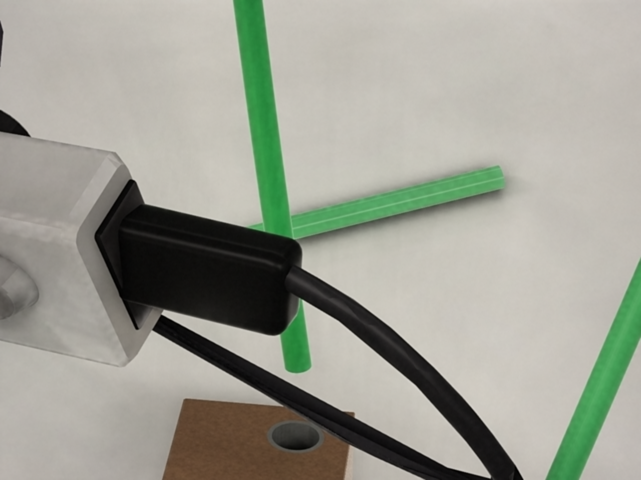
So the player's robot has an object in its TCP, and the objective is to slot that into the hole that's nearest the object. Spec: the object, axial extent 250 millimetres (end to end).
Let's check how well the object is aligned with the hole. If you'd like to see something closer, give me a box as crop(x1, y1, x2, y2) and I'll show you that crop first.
crop(240, 300, 400, 460)
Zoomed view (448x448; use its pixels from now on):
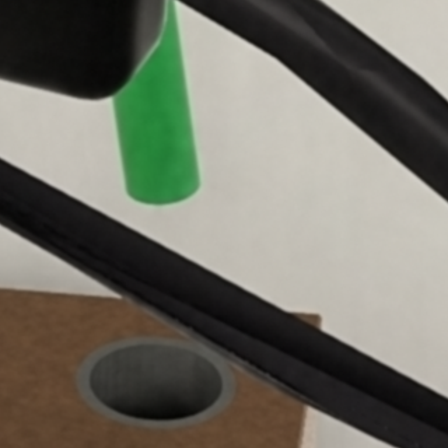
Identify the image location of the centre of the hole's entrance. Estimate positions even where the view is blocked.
(155, 382)
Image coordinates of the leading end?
(162, 183)
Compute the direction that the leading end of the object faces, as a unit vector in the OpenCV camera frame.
[0.10, 0.86, 0.50]
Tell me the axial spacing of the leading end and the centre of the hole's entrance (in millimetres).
22 mm
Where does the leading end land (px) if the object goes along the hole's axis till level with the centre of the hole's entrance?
(157, 369)
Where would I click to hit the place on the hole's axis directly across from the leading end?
(161, 195)
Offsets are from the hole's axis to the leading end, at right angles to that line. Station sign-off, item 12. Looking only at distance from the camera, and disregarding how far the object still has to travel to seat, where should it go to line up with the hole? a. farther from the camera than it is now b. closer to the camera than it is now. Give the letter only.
b
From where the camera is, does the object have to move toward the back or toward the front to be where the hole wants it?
front
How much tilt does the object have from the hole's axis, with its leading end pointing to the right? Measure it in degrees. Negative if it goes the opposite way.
7
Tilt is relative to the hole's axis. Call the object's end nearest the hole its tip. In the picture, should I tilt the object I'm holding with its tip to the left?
Yes
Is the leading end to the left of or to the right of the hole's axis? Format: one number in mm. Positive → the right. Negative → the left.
0
